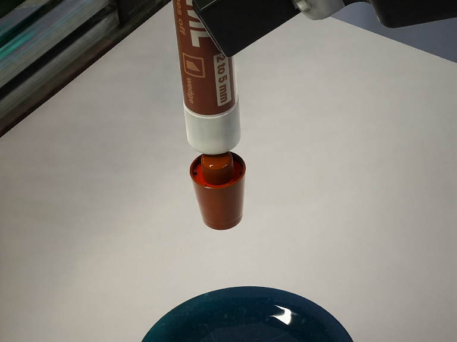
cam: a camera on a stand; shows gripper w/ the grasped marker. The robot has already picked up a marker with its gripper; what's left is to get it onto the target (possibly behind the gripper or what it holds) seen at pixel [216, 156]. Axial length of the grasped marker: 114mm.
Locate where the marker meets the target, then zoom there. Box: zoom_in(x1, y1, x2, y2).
zoom_in(160, 40, 320, 200)
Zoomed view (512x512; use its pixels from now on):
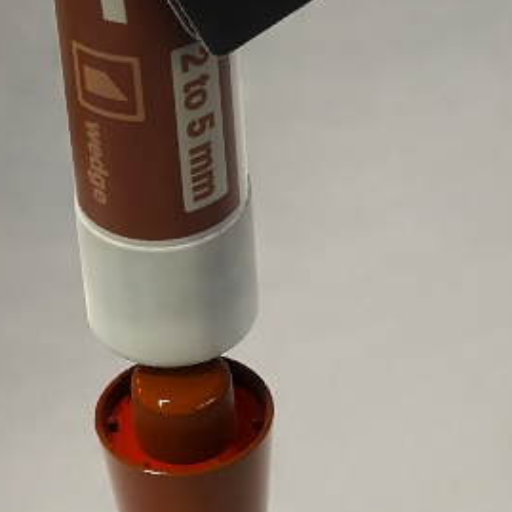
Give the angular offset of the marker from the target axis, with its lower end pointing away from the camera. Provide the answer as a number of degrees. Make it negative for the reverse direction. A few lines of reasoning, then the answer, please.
If it were straight, the marker would be seen about 48° from end-on
It's seen about 48° from end-on
Its top leans 48 - 48 = 0°
So: 0
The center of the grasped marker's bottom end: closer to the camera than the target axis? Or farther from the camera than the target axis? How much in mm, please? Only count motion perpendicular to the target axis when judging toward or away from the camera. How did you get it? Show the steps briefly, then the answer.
Lower end at (173, 309), target at (180, 373)
Gap along the axis ≈ 1.4 mm
Pushed straight on, it lands at (174, 319)
Its miss has a component of 54.4 px farther from the camera
Scale that way ≈ 6.42 px/mm
Offset = 54.4 / 6.42 = 8.5 mm
So: Farther, 8.5 mm
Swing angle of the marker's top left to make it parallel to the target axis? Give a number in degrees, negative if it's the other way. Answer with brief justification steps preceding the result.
Lower end at (173, 309)
30 mm back along its center line: (152, 87)
If it were straight, that would be at (149, 85)
The difference has a component of 3.3 px right
At about 10.07 px/mm, that's 3.3 / 10.07 = 0.3 mm
Its top leans asin(0.3 / 30) = 1° that way, so its lower end points left
So: +1
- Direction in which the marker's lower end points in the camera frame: [0.06, 0.72, 0.70]
